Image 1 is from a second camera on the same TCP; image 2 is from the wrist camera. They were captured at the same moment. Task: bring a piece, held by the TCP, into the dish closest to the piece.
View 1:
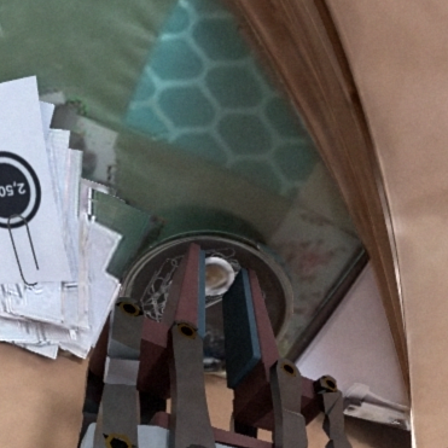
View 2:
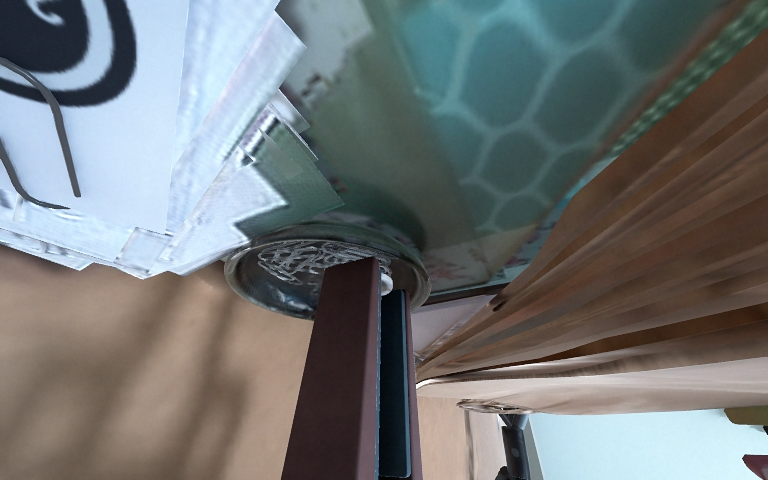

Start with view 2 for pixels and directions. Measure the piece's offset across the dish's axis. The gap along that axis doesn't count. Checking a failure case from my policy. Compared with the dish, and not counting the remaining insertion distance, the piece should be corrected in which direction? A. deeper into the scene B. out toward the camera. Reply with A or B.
A
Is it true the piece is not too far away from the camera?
Yes
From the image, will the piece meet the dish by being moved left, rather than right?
Yes
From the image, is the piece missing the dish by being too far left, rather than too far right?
No
